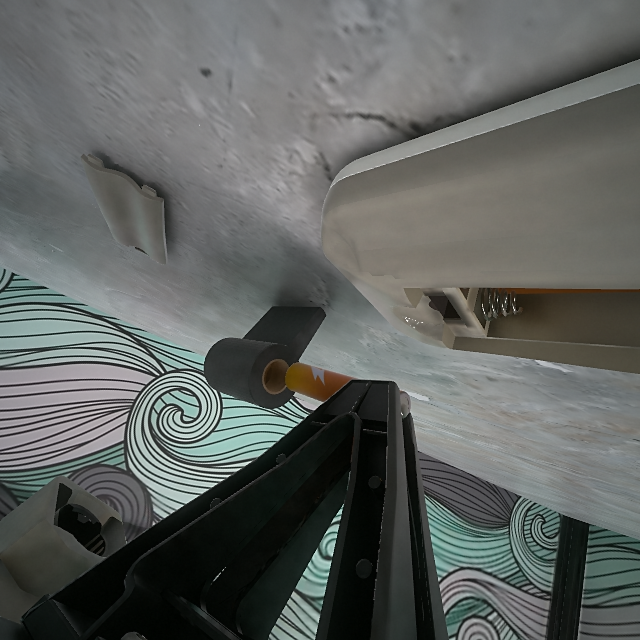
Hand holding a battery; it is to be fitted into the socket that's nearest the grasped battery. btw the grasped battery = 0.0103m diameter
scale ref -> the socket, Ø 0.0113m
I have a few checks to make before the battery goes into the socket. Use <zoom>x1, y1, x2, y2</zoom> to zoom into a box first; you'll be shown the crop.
<zoom>230, 320, 350, 440</zoom>
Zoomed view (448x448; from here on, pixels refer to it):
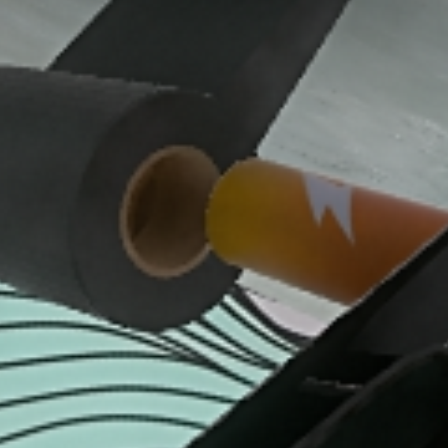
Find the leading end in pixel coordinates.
(242, 209)
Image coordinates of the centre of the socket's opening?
(174, 211)
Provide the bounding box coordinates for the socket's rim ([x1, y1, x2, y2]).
[126, 153, 219, 269]
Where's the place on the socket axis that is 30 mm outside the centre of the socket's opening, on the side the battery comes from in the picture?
(407, 268)
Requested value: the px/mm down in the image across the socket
10.5
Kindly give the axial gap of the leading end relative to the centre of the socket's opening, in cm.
0.61
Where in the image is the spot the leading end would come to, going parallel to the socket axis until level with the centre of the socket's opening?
(201, 200)
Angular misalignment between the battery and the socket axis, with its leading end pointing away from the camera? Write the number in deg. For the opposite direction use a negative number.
-2
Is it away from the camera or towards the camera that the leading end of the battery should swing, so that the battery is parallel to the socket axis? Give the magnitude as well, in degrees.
2° away
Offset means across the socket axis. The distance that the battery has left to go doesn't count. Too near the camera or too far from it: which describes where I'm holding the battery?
Too far from it.
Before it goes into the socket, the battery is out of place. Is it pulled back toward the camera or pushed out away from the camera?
Pushed out
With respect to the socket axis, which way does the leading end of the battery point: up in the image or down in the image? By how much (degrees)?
3° up
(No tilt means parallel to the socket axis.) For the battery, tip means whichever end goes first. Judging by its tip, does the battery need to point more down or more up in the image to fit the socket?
down
